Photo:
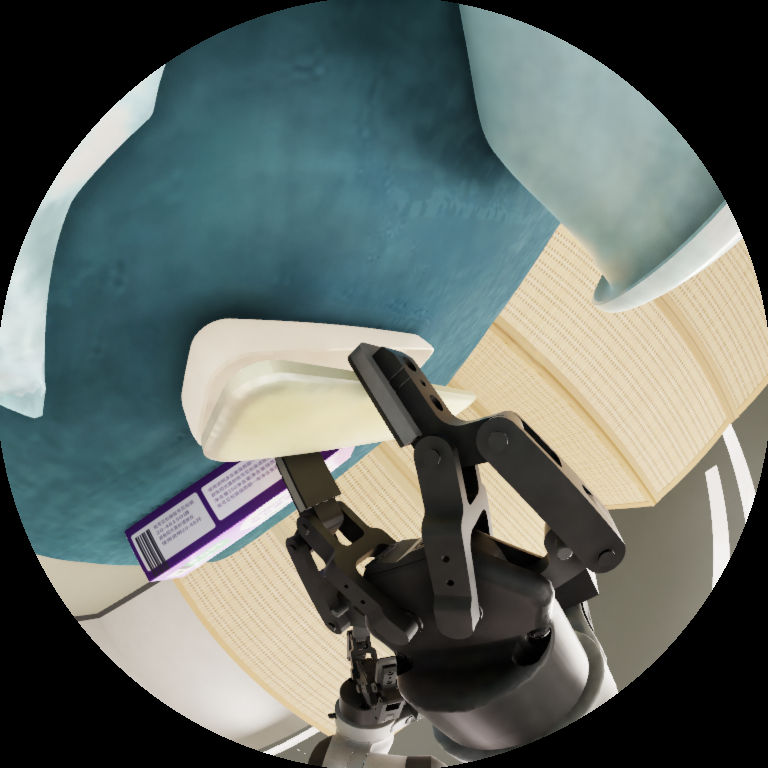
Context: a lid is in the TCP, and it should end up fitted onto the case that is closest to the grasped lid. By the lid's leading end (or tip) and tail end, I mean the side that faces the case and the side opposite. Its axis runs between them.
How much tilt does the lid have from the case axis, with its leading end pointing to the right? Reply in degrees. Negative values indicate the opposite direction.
12.9
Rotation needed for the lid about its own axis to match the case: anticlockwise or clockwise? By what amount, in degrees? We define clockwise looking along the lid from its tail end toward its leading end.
anticlockwise, 2.9°
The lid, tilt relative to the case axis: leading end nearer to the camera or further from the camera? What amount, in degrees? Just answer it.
further, 7.5°
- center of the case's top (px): (362, 379)
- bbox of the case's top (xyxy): [198, 346, 433, 445]
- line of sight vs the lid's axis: 73.2°
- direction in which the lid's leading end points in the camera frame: [-0.47, -0.79, 0.39]
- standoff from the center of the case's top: 26.5 mm
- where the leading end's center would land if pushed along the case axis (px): (362, 379)
